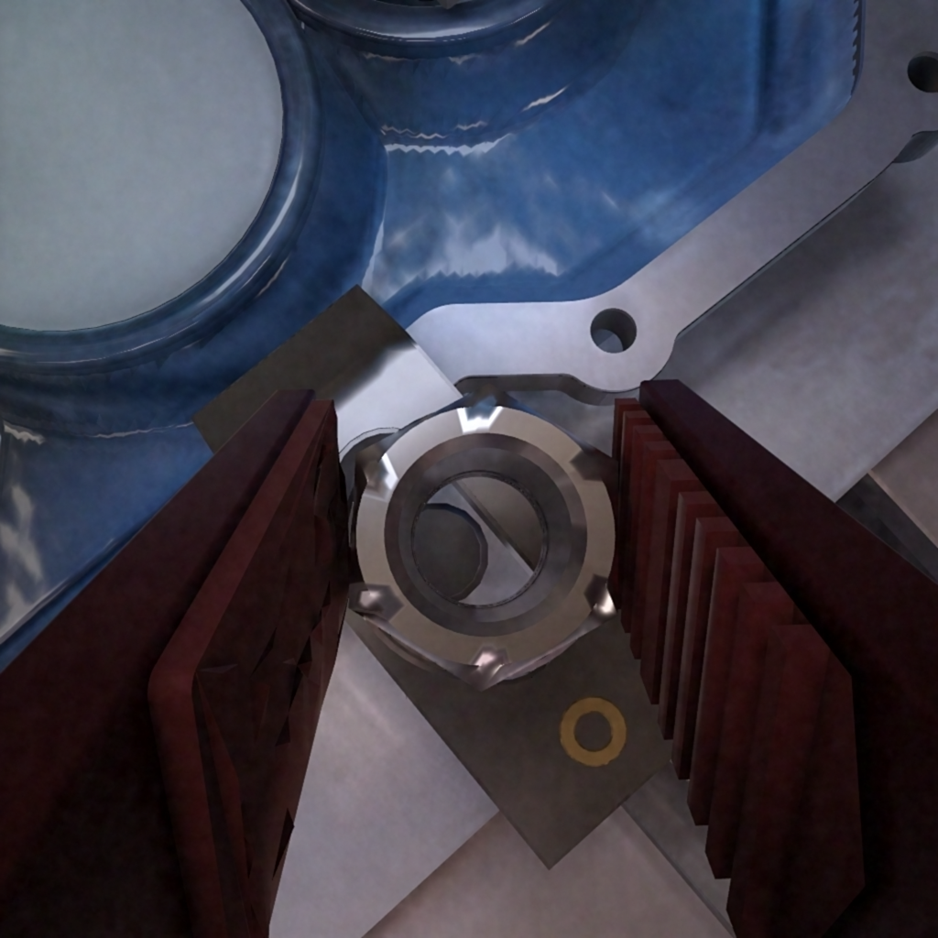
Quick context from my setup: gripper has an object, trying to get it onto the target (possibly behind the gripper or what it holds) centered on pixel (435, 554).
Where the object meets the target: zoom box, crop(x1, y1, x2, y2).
crop(180, 290, 640, 750)
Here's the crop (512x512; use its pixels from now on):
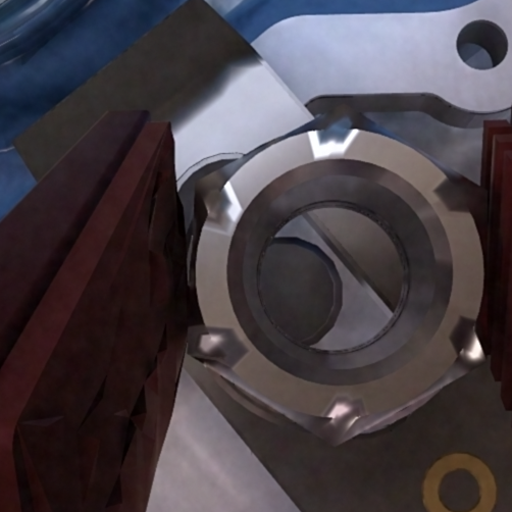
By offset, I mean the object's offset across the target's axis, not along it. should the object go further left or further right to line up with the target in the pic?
further left
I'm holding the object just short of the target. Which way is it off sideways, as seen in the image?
Right.
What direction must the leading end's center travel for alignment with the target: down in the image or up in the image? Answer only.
Down
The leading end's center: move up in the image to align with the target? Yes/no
No
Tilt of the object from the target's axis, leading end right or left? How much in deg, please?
Left, 1°
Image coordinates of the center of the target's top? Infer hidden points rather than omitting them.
(284, 293)
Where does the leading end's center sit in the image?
(331, 278)
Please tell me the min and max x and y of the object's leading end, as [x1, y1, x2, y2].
[182, 132, 479, 430]
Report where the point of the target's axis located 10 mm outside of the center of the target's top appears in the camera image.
(280, 293)
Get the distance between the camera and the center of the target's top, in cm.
10.4 cm
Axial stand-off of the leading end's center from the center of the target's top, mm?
Can't tell exactly from nearly end-on: about 7 to 18 mm. A look from the side would settle it.
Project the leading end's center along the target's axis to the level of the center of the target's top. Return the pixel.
(329, 281)
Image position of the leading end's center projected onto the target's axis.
(278, 292)
